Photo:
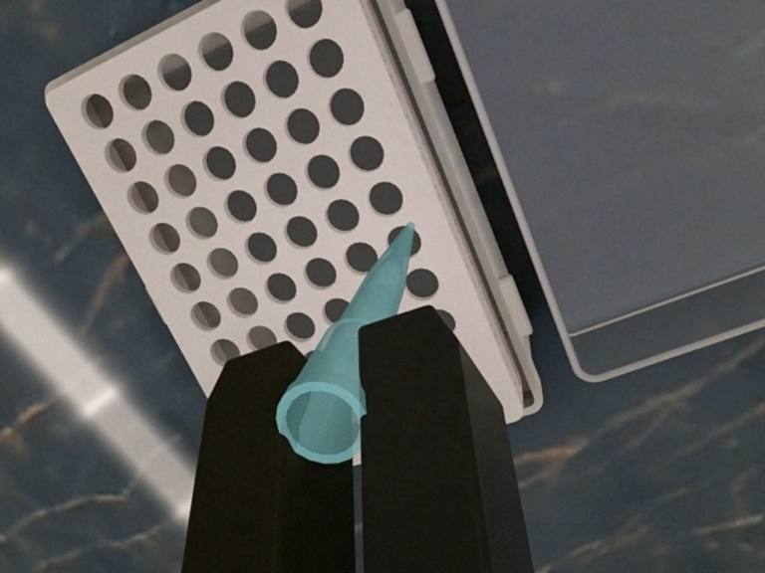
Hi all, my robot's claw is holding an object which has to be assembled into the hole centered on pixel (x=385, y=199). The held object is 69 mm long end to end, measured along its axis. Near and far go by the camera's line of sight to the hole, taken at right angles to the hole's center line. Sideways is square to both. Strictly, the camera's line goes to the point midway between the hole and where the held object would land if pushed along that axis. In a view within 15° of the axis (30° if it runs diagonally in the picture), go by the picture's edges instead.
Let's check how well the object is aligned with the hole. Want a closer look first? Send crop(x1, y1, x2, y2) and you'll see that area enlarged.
crop(320, 130, 490, 300)
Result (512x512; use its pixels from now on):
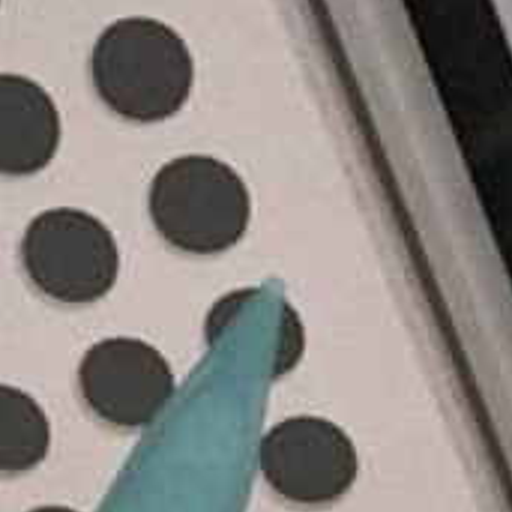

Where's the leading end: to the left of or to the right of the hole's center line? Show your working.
Leading end at (273, 287), hole at (196, 208)
Gap along the axis ≈ 15.2 mm
Pushed straight in, it lands at (299, 233)
Its miss has a component of 101.2 px to the right
Scale that way ≈ 13.86 px/mm
Offset = 101.2 / 13.86 = 7.3 mm
=> right

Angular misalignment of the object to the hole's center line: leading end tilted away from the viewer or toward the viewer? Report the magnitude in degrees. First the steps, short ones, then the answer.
Leading end at (273, 287)
30 mm back along its center line: (199, 450)
If it were straight, that would be at (201, 439)
The difference has a component of 11.1 px away from the viewer
At about 18.35 px/mm, that's 11.1 / 18.35 = 0.6 mm
Its tail end leans asin(0.6 / 30) = 1° that way, so its leading end points toward the viewer
=> 1° toward

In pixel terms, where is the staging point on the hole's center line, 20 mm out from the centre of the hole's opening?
(146, 277)

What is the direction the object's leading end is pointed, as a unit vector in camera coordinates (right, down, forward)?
[0.17, -0.36, 0.92]

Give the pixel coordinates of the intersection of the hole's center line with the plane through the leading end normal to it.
(159, 259)
